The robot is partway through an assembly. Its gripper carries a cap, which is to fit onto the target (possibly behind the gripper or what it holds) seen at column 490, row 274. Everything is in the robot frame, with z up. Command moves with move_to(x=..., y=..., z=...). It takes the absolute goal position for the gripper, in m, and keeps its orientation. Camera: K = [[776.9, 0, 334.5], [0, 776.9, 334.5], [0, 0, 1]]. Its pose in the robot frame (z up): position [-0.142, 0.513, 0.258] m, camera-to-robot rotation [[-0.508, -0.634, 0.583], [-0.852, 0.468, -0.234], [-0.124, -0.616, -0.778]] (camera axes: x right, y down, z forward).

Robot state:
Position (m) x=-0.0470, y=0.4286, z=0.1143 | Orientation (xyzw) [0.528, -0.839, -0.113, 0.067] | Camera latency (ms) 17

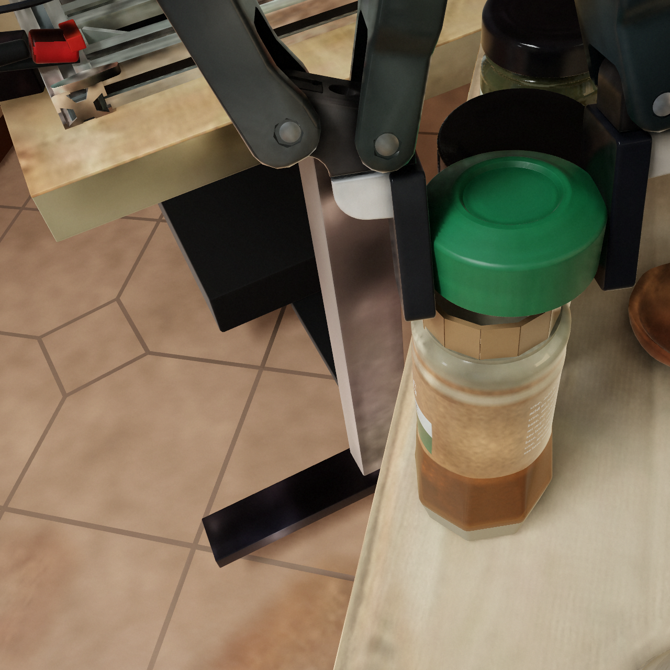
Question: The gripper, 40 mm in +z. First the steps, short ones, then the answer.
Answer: Now at x=-0.0470, y=0.4286, z=0.1143
Move by x=0.0000, y=0.0000, z=0.0400
x: -0.0470 + 0.0000 = -0.0470
y: 0.4286 + 0.0000 = 0.4286
z: 0.1143 + 0.0400 = 0.1543
Answer: move_to(x=-0.0470, y=0.4286, z=0.1543)
